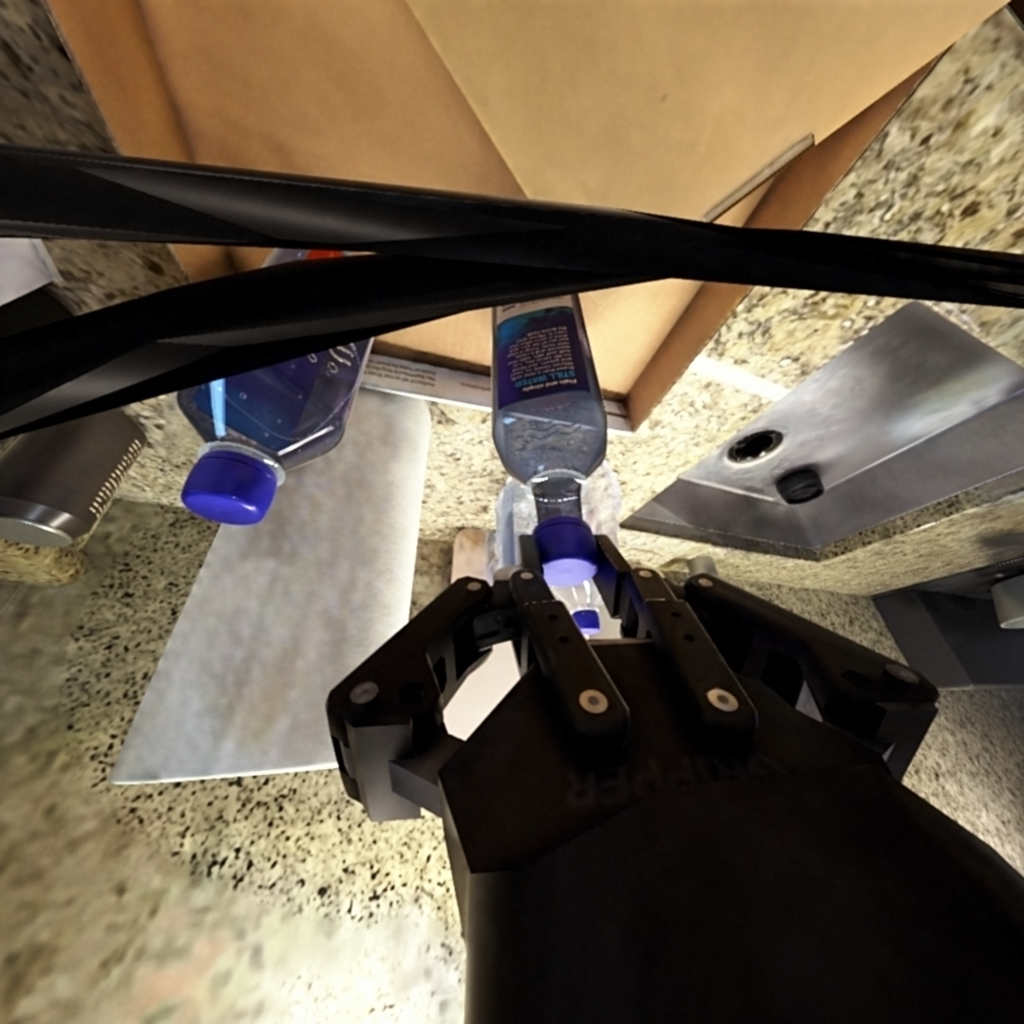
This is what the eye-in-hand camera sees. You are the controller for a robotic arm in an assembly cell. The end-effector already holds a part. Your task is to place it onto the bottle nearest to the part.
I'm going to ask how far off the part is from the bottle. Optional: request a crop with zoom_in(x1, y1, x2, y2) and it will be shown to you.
zoom_in(500, 470, 630, 600)
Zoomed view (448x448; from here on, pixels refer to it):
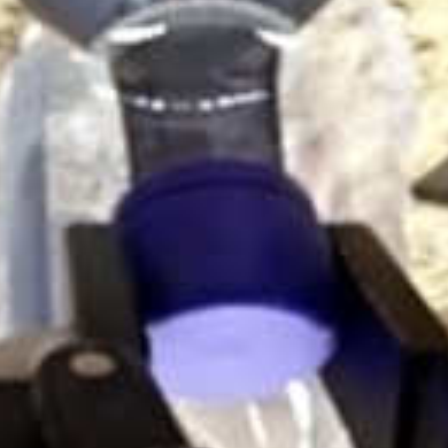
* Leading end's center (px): (210, 218)
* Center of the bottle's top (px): (206, 175)
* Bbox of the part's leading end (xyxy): [106, 154, 315, 273]
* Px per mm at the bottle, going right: 7.0
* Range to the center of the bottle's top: 17.7 cm
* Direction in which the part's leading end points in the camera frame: [-0.01, -0.78, 0.62]
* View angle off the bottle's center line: 61 degrees
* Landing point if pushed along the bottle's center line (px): (205, 175)
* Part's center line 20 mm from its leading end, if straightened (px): (225, 353)

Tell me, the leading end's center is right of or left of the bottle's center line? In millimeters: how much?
Left, 0.2 mm

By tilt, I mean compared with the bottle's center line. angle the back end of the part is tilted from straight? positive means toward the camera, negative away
+8°

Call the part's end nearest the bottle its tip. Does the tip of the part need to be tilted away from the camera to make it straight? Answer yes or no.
no
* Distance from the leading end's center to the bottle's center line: 0.2 mm
